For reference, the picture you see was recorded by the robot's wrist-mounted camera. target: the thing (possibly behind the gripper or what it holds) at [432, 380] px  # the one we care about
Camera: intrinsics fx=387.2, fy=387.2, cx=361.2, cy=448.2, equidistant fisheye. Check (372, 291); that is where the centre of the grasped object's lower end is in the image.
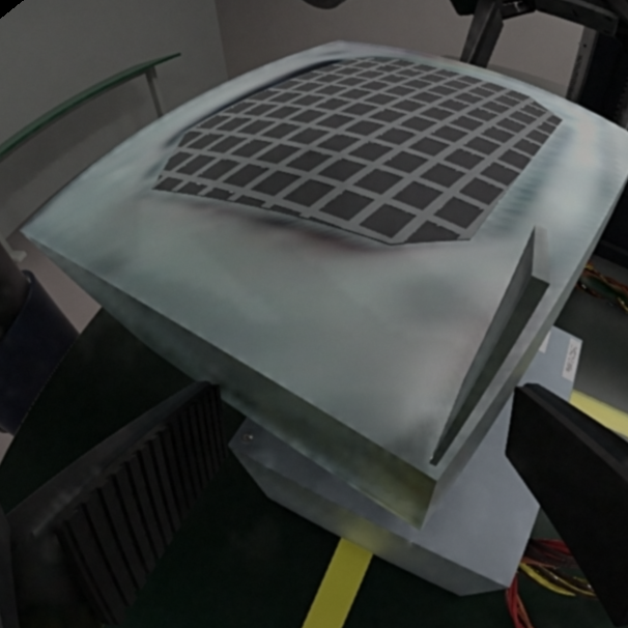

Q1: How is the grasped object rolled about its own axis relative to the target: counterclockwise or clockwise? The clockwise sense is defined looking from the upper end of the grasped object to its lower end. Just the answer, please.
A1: clockwise
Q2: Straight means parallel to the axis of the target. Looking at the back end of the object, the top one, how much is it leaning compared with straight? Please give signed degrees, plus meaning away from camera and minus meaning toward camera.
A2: -6°
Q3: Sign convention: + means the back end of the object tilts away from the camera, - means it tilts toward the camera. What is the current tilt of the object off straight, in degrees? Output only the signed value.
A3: -6
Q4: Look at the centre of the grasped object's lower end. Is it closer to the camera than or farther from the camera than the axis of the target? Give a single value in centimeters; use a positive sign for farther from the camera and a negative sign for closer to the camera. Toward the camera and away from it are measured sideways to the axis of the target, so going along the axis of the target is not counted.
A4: +1.9
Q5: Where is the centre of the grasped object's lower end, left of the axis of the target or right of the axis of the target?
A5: left
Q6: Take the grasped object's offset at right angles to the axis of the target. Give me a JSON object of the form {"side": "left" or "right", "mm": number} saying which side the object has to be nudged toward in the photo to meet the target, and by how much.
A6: {"side": "right", "mm": 34}
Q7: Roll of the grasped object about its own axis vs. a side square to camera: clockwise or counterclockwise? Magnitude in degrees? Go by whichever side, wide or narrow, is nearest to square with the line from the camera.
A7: clockwise, 33°
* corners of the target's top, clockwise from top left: (373, 252), (583, 340), (510, 589), (225, 445)
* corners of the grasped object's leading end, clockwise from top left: (147, 346), (341, 168), (570, 272), (425, 537)
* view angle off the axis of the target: 35°
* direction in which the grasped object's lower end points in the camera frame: [0.01, 0.29, 0.96]
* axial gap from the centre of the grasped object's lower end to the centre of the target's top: 3.6 cm
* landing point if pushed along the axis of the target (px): (371, 341)
